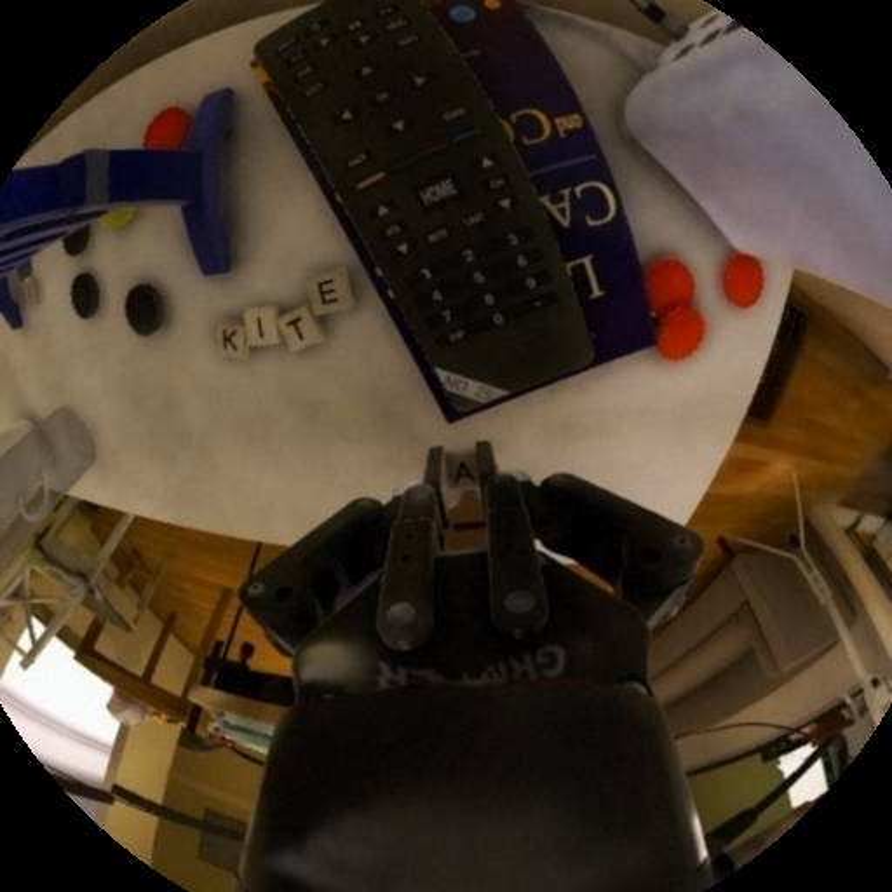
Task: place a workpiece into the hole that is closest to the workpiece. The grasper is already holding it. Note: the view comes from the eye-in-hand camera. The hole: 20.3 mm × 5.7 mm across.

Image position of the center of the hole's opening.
(470, 525)
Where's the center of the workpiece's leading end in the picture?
(465, 486)
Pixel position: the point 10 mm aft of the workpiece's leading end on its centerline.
(463, 468)
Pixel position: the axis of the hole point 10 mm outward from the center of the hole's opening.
(469, 513)
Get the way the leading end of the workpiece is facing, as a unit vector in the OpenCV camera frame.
[0.15, 0.88, 0.45]
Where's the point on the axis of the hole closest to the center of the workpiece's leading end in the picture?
(464, 480)
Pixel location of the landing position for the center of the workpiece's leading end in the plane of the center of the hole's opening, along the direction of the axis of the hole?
(471, 531)
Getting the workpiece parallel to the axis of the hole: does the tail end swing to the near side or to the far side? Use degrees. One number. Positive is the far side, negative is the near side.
-7
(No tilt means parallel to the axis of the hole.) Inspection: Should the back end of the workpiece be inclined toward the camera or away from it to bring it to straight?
The back end should be inclined 7° toward the camera.
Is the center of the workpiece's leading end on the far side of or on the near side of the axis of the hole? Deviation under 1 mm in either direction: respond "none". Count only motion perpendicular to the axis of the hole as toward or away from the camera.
near side
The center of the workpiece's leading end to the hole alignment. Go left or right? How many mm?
0.2 mm left
